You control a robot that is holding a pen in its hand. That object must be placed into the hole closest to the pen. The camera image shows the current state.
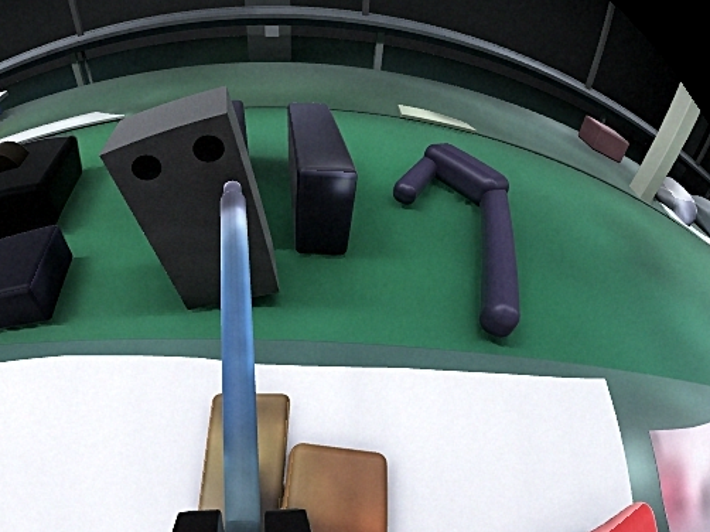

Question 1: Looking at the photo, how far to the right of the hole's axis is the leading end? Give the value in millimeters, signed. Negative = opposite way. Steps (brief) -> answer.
Leading end at (232, 187), hole at (208, 148)
Gap along the axis ≈ 29.5 mm
Pushed straight in, it lands at (231, 151)
Its miss has a component of 22.5 px to the right
Scale that way ≈ 2.58 px/mm
Offset = 22.5 / 2.58 = 8.7 mm
Answer: +8.7

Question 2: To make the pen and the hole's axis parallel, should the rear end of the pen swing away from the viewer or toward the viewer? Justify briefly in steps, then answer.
If it were straight, the pen would be seen about 30° from end-on
It's seen about 40° from end-on
Its rear end leans 40 - 30 = 10° away from the viewer, so its leading end points toward the viewer
Answer: Toward

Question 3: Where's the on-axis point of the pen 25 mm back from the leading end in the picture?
(234, 240)

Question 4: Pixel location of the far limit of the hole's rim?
(208, 162)

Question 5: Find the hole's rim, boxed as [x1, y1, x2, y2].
[192, 135, 224, 162]

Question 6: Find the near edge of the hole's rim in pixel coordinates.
(208, 135)

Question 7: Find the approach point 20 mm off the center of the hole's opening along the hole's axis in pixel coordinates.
(206, 171)

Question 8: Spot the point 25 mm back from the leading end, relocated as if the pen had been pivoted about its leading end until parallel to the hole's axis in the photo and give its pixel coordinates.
(233, 229)
